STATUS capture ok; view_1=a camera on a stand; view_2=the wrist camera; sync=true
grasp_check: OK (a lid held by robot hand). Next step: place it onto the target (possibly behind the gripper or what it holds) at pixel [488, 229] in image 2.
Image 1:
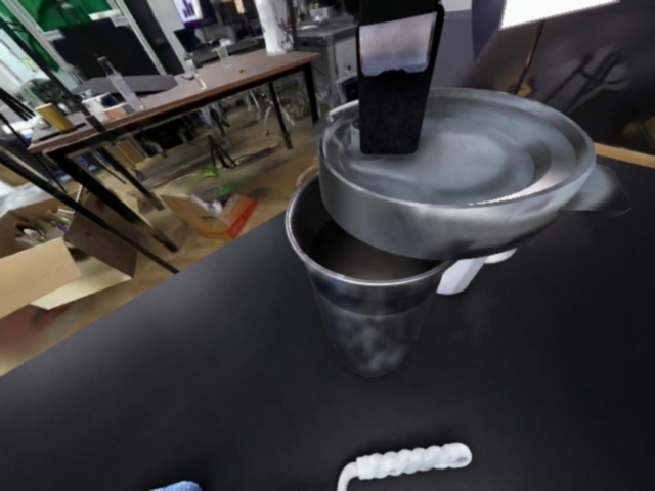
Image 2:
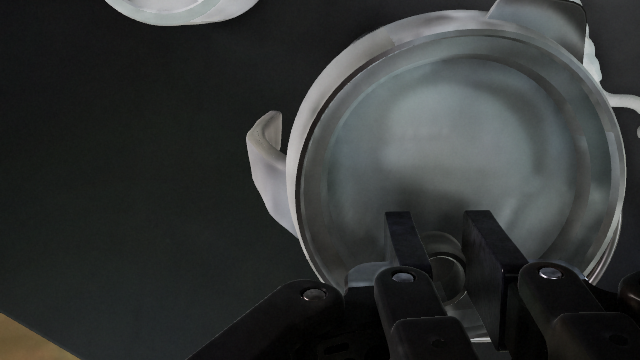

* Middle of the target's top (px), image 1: [372, 202]
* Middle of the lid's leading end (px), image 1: [422, 175]
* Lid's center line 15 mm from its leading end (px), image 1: [431, 142]
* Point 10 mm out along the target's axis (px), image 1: [373, 184]
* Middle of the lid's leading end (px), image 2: [444, 172]
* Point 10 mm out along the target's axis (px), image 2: [497, 242]
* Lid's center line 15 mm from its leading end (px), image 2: [455, 189]
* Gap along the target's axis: 4.4 mm
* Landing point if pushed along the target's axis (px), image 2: [441, 168]
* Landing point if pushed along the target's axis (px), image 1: [420, 183]

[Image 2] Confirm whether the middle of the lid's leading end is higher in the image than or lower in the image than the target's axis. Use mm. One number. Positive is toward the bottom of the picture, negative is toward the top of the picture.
-19.9

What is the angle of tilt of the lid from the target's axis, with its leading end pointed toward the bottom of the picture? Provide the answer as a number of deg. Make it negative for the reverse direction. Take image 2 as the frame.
0

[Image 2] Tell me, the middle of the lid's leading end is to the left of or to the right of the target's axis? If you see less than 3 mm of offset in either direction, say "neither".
Left

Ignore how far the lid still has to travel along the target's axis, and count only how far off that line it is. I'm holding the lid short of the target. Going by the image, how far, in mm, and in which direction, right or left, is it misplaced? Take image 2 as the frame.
15.9 mm, left

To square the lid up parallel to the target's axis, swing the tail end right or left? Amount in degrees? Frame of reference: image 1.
0 degrees
